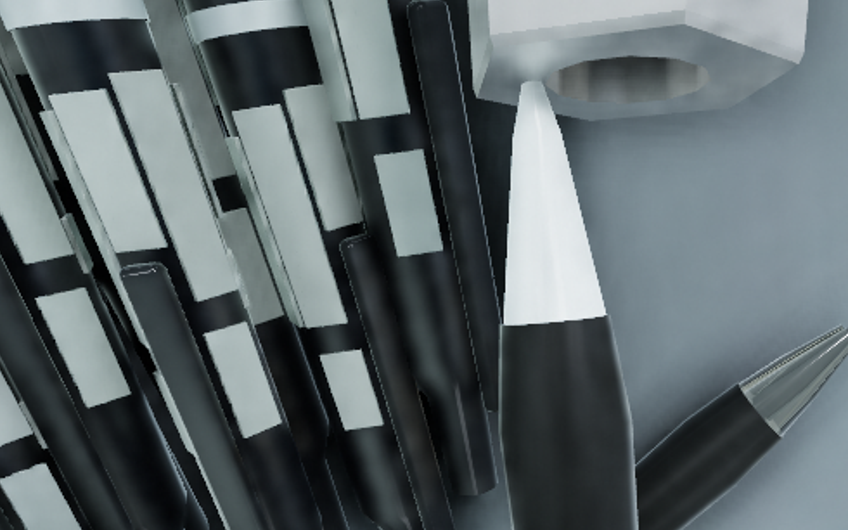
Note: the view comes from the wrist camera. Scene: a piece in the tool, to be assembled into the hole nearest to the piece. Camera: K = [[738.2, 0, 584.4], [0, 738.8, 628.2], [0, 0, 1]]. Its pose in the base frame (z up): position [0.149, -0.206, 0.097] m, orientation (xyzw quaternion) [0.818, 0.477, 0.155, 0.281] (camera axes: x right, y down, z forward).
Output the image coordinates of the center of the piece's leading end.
x=531, y=83
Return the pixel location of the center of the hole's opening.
x=628, y=82
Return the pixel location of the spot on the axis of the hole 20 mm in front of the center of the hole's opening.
x=626, y=376
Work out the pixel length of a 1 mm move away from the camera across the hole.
4.0
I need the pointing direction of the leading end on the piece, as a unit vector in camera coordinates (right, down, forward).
[-0.09, -0.90, -0.42]
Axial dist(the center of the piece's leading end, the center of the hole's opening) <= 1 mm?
yes
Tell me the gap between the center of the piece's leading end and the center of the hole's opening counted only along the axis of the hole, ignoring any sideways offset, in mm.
1
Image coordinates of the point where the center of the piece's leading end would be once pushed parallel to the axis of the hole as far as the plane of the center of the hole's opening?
x=531, y=72
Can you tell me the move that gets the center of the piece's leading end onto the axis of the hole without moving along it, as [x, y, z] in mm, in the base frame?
[3.8, 5.5, -2.8]
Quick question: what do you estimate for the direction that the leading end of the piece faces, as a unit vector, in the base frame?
[-0.89, 0.40, -0.21]
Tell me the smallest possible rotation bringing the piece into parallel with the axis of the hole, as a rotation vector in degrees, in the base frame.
[0, -2, -4]
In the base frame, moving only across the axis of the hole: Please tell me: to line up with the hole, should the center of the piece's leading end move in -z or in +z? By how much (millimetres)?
3 mm -z
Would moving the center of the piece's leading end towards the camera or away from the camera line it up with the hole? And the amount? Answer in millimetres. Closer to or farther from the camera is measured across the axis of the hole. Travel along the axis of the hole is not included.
3 mm away
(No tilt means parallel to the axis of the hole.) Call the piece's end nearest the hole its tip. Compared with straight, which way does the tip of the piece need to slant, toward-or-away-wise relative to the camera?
Away from the camera
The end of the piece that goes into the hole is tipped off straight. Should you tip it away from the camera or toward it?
away
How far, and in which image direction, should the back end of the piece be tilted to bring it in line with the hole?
4° to the left
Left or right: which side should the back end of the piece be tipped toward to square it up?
Left
